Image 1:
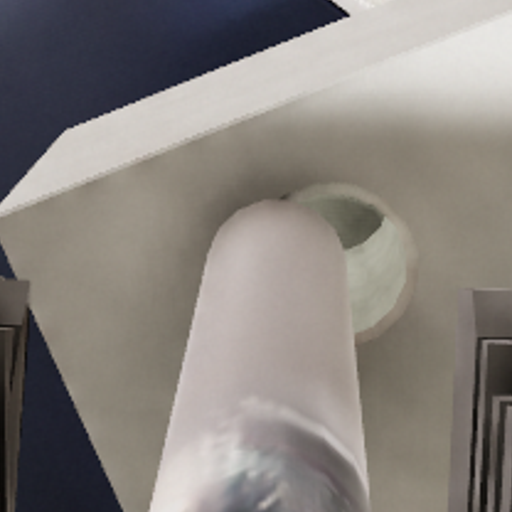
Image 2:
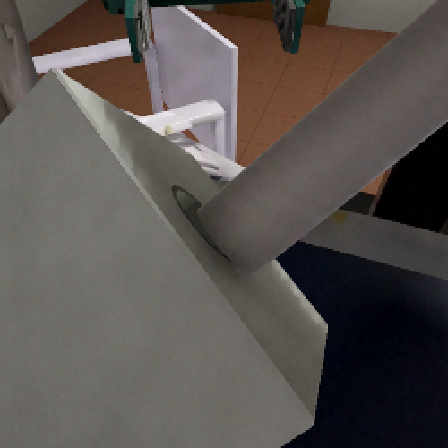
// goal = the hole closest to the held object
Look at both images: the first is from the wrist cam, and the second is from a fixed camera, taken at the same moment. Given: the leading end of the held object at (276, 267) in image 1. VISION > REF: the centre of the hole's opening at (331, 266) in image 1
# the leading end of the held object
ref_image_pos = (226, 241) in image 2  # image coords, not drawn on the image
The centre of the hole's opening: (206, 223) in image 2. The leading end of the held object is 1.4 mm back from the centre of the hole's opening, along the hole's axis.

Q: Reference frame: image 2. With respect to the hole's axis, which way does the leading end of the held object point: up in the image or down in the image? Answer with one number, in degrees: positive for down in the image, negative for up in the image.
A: 0
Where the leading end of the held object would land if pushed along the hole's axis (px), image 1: (277, 263)
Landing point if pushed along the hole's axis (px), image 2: (220, 246)
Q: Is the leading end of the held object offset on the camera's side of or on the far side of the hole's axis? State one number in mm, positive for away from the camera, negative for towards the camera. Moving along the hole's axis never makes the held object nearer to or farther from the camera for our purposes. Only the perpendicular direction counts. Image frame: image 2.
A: -3.8
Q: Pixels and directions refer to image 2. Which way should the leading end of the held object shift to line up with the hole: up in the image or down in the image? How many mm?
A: 5.0 mm up
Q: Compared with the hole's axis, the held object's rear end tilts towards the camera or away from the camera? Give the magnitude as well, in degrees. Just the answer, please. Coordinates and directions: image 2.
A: 1° away
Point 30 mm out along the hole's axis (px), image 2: (331, 116)
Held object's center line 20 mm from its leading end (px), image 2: (312, 169)
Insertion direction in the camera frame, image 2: [-0.74, 0.63, 0.23]
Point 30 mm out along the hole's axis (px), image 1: (334, 349)
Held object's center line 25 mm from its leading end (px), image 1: (272, 336)
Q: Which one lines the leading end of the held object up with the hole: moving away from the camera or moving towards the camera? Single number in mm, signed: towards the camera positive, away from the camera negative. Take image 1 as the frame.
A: -0.1
